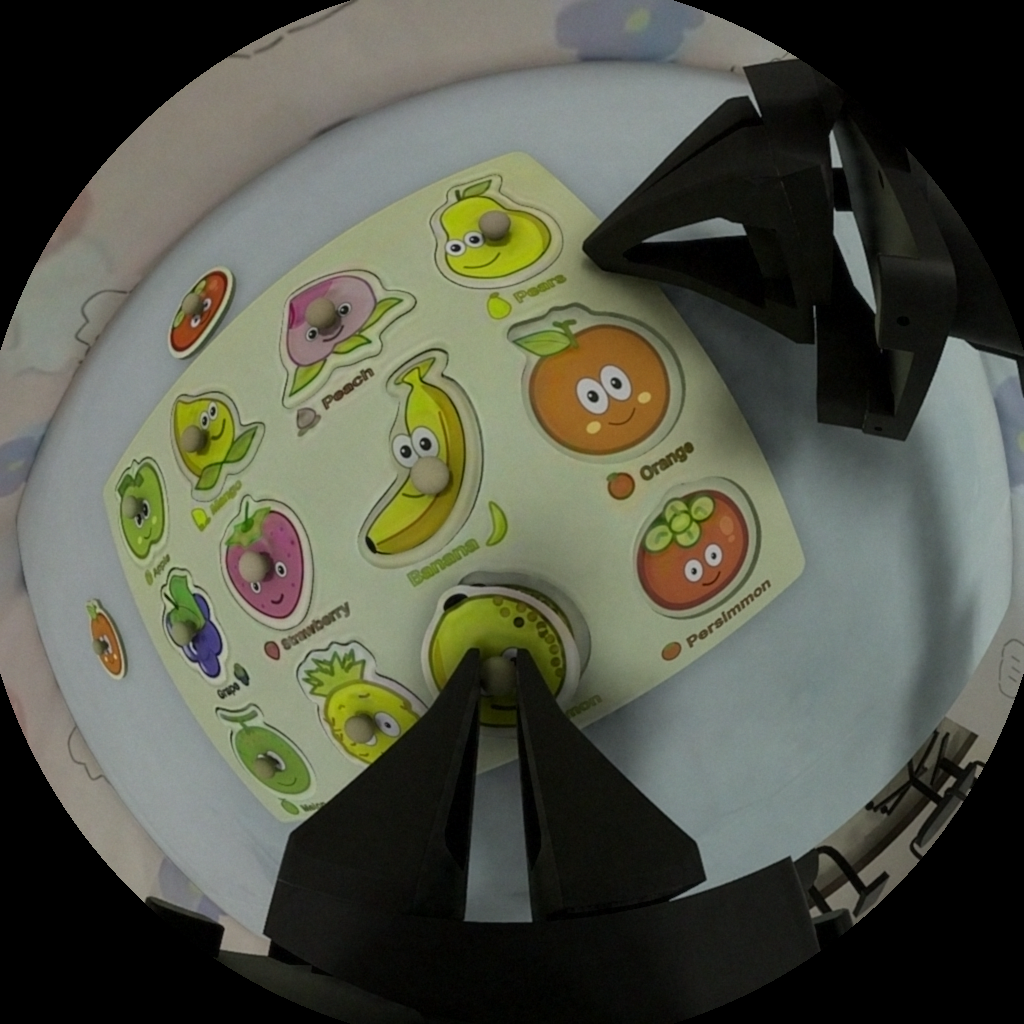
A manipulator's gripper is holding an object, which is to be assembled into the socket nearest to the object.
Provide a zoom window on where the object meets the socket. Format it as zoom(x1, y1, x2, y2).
zoom(260, 420, 630, 790)
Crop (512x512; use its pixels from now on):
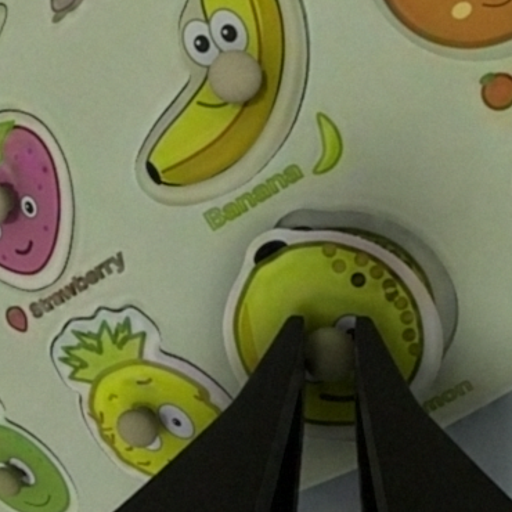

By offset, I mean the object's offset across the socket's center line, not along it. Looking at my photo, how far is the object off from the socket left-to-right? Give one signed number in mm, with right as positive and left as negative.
-4.7 mm

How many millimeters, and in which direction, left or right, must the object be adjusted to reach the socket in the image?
4.7 mm, right

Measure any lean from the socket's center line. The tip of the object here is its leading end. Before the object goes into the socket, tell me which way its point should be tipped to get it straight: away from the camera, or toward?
Toward

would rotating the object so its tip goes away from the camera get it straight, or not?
no

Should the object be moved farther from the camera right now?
No

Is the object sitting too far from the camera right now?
Yes

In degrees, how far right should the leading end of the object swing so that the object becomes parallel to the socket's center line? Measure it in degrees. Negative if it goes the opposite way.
1

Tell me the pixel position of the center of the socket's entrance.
[353, 313]

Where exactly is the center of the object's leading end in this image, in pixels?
[331, 338]

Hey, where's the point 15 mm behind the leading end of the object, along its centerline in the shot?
[330, 357]

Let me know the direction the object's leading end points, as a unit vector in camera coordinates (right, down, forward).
[-0.01, 0.14, 0.99]

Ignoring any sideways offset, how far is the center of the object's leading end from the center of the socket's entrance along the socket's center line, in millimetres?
7.8 mm
